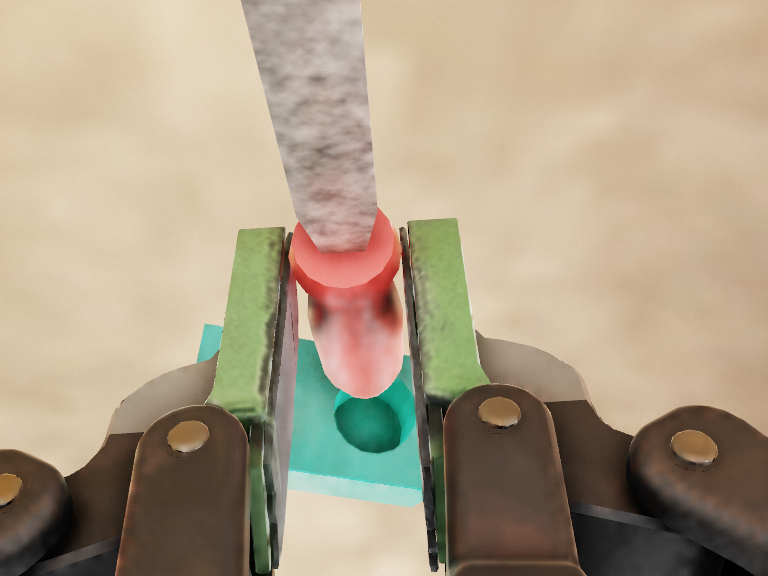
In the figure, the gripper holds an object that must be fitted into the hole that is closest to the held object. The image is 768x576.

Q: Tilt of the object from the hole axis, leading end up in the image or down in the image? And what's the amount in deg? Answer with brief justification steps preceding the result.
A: Leading end at (364, 370)
50 mm back along its center line: (348, 275)
If it were straight, that would be at (392, 293)
The difference has a component of 17.6 px up in the image
At about 6.35 px/mm, that's 17.6 / 6.35 = 2.8 mm
Its back end leans asin(2.8 / 50) = 3° that way, so its leading end points down in the image
Answer: Down, 3°
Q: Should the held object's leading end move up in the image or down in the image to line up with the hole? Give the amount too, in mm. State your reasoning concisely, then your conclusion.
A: Leading end at (364, 370), hole at (375, 411)
Gap along the axis ≈ 2.3 mm
Pushed straight in, it lands at (363, 372)
Its miss has a component of 38.5 px up in the image
Scale that way ≈ 4.81 px/mm
Offset = 38.5 / 4.81 = 8.0 mm
Answer: Down, 8.0 mm
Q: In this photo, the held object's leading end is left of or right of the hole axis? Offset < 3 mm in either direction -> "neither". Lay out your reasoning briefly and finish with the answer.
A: Leading end at (364, 370), hole at (375, 411)
Gap along the axis ≈ 2.3 mm
Pushed straight in, it lands at (363, 372)
Its miss has a component of 11.5 px left
Scale that way ≈ 4.86 px/mm
Offset = 11.5 / 4.86 = 2.4 mm
Answer: neither
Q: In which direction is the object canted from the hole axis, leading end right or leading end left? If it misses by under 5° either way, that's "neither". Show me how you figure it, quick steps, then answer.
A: Leading end at (364, 370)
50 mm back along its center line: (348, 275)
If it were straight, that would be at (392, 293)
The difference has a component of 44.1 px left
At about 6.69 px/mm, that's 44.1 / 6.69 = 6.6 mm
Its back end leans asin(6.6 / 50) = 8° that way, so its leading end points right
Answer: Right
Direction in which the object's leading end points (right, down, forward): [0.03, 0.37, 0.93]
